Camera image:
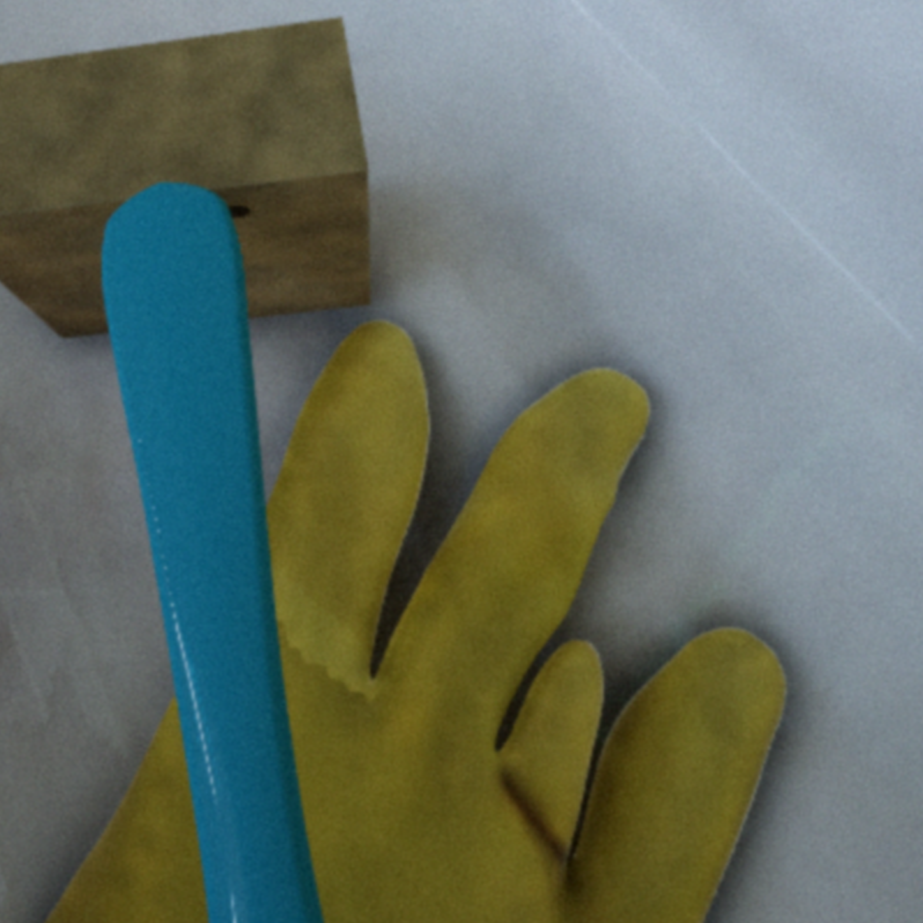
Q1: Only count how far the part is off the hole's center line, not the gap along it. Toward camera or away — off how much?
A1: 16.9 mm toward the camera.
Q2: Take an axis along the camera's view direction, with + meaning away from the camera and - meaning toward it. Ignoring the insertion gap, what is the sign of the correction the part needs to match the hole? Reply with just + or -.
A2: +
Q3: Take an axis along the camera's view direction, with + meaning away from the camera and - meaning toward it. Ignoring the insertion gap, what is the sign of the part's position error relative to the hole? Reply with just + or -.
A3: -
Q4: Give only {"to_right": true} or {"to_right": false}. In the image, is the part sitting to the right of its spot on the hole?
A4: {"to_right": false}
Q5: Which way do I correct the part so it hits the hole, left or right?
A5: right
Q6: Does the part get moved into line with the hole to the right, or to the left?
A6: right
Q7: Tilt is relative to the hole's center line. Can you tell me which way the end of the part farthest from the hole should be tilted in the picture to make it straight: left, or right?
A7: Left
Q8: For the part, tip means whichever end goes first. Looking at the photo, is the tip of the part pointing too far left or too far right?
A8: It's pointing too far left.
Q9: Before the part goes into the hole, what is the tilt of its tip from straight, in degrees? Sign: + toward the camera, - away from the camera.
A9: -13°
